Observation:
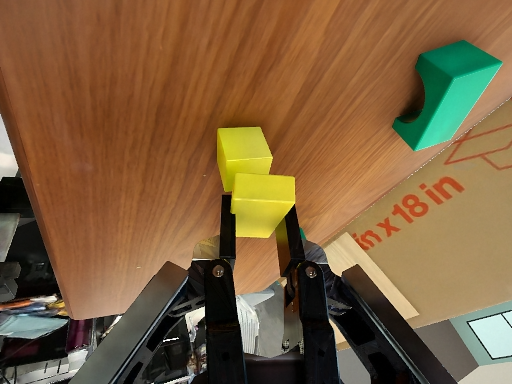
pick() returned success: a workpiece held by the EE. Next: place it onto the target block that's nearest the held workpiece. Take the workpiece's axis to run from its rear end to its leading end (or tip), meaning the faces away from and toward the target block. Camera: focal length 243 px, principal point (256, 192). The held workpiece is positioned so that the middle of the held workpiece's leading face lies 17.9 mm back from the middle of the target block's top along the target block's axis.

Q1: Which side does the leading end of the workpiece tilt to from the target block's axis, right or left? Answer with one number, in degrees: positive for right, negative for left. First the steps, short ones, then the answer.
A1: Leading end at (255, 199)
10 mm back along its center line: (255, 215)
If it were straight, that would be at (260, 213)
The difference has a component of 4.9 px left
At about 1.78 px/mm, that's 4.9 / 1.78 = 2.8 mm
Its rear end leans asin(2.8 / 10) = 16° that way, so its leading end points right
Answer: 16

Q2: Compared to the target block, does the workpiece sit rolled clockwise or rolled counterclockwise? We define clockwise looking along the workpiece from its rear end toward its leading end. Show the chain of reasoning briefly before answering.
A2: Across its leading end, its midline runs from (230, 197) to (279, 200)
Matched to the target block, that would run from (231, 197) to (279, 200)
So it's rolled about 2° counterclockwise
Answer: Counterclockwise

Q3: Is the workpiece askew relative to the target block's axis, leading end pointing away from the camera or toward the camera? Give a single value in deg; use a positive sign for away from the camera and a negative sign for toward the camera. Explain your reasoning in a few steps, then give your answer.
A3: Leading end at (255, 199)
10 mm back along its center line: (255, 215)
If it were straight, that would be at (260, 213)
The difference has a component of 1.1 px away from the camera
At about 0.87 px/mm, that's 1.1 / 0.87 = 1.3 mm
Its rear end leans asin(1.3 / 10) = 7° that way, so its leading end points toward the camera
Answer: -7

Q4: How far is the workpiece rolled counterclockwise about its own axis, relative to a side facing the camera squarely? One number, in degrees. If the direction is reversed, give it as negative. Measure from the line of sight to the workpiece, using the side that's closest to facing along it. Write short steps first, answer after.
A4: Across its leading end, its midline runs from (230, 197) to (279, 200)
Square to the camera, that would run from (231, 199) to (280, 198)
So it's rolled about 9° clockwise
Answer: -9

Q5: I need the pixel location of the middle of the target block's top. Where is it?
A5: (248, 176)

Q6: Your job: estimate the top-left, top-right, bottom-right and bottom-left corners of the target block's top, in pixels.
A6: (226, 161), (274, 157), (265, 188), (223, 193)

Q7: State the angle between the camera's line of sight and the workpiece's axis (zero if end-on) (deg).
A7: 66°

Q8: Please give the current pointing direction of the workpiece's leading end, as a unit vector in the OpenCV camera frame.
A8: [-0.01, -0.90, 0.43]

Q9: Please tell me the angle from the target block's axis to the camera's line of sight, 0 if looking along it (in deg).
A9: 52°

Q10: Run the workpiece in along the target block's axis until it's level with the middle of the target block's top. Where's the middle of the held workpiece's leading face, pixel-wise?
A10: (248, 176)
